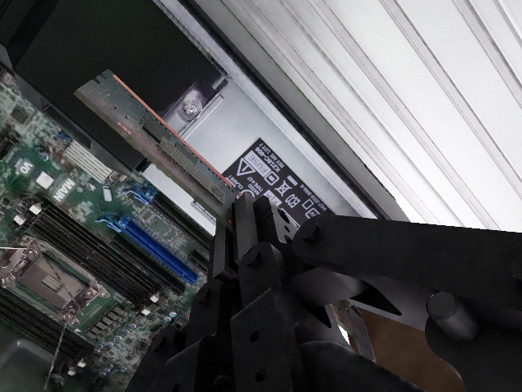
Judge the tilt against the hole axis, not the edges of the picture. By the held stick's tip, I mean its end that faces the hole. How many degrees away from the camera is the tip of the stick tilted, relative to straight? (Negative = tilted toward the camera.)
6°

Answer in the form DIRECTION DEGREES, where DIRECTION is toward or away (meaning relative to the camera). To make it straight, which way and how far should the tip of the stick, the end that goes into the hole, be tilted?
toward 6

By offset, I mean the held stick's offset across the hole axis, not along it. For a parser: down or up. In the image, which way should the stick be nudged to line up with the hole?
down

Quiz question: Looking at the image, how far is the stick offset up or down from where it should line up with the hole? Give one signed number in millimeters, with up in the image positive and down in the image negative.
+2.7 mm

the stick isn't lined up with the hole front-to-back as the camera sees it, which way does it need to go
forward, toward the camera

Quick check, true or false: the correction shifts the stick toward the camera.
True

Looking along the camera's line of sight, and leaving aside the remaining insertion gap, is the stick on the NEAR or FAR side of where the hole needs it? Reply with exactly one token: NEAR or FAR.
FAR
